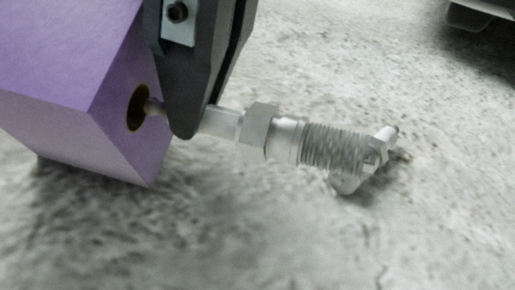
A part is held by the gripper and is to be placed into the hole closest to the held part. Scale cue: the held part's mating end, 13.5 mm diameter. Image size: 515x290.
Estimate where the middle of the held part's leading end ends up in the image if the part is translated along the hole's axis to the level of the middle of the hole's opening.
(144, 104)
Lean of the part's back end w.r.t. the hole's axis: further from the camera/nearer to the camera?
nearer
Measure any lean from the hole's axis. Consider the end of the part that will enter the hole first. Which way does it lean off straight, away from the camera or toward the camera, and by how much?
Away from the camera, 7°
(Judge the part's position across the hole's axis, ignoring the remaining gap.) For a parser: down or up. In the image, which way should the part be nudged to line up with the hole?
down
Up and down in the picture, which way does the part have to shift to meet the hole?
Down
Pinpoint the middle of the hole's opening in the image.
(138, 107)
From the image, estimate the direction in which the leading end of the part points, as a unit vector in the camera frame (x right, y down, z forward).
[-0.94, -0.23, 0.23]
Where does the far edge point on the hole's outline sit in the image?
(147, 110)
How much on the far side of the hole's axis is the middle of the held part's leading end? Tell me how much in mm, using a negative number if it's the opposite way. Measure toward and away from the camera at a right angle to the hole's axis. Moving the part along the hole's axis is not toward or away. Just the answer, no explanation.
+3.7
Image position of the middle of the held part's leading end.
(147, 105)
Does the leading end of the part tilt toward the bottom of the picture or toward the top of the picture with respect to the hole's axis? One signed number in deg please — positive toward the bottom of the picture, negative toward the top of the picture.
+2
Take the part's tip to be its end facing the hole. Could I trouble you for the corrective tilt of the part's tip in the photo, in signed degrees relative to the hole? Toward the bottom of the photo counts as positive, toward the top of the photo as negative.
-2°
